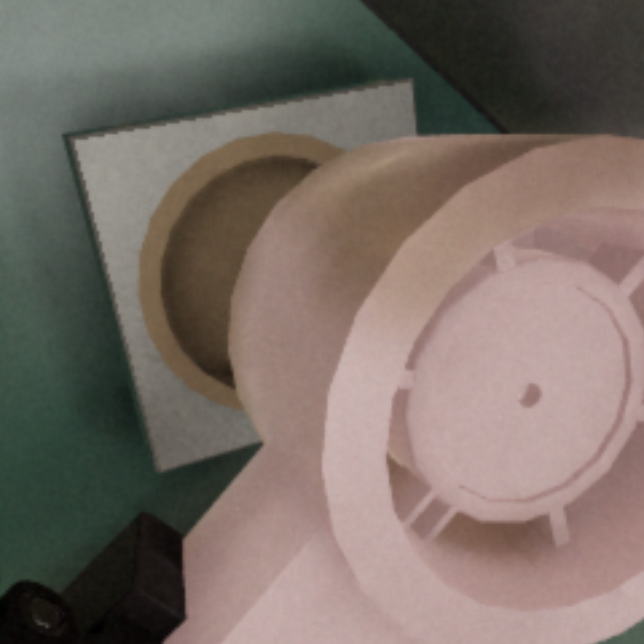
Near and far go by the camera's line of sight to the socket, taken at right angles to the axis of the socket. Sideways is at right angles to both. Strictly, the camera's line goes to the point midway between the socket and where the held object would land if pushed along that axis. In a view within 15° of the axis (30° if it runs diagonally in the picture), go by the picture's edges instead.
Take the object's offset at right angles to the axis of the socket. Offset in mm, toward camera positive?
12.3 mm

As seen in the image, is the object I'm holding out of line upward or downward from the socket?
upward

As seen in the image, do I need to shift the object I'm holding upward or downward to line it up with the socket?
downward

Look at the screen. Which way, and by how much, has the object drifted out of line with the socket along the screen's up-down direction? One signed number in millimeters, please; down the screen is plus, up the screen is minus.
-4.7 mm

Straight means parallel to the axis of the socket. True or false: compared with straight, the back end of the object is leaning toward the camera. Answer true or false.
true
